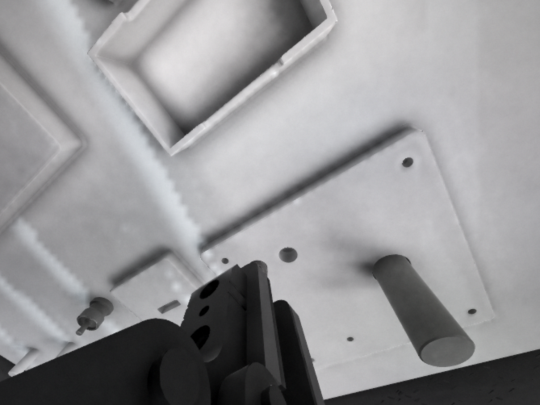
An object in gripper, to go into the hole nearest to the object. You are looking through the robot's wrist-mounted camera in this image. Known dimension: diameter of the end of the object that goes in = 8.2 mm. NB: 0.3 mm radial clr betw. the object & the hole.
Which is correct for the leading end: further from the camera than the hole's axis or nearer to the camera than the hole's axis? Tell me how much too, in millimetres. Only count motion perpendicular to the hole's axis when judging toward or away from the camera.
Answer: Nearer, 7 mm
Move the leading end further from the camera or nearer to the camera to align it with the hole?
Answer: Further
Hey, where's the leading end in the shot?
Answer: (257, 268)
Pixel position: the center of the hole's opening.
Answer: (287, 255)
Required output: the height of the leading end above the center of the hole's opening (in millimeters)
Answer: 20 mm
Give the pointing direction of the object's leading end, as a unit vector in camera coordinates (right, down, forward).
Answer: [0.08, -0.42, 0.90]
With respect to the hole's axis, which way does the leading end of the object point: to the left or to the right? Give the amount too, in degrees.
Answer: Left, 1.3°
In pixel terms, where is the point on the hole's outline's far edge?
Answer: (287, 262)
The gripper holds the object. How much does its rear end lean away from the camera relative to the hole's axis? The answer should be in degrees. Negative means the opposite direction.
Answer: -1.7
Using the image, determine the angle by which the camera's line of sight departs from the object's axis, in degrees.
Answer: 37.1°
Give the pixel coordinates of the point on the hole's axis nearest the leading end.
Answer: (289, 283)
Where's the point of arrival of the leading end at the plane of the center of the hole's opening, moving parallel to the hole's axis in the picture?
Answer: (260, 241)
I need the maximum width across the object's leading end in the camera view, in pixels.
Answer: 20 px
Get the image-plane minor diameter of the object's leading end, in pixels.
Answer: 16 px
